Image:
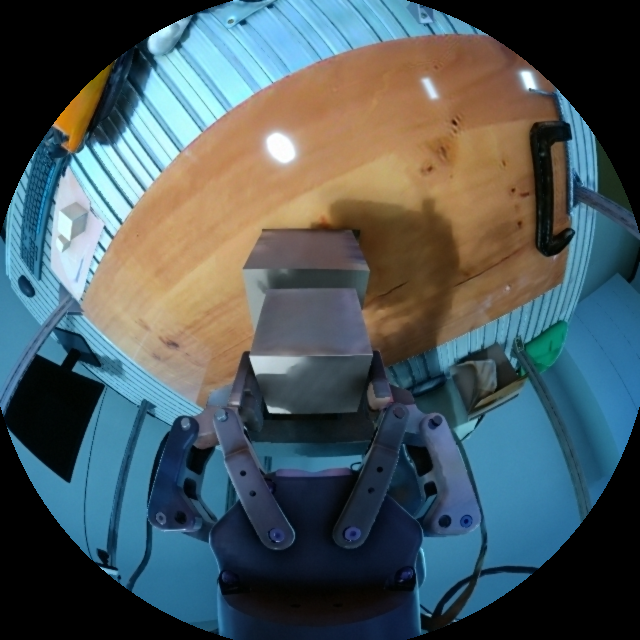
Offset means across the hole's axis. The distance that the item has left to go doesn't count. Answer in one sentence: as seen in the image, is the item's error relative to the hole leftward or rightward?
Its error is rightward.
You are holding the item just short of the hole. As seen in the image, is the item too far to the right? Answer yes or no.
Yes
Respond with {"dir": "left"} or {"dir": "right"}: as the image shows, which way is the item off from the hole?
{"dir": "right"}
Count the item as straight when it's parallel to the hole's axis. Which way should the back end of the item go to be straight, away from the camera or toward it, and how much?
Toward the camera, 2 degrees.
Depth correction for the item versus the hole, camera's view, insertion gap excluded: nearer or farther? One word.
farther
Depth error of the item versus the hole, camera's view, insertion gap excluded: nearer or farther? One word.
nearer
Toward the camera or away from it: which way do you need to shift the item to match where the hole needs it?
Away
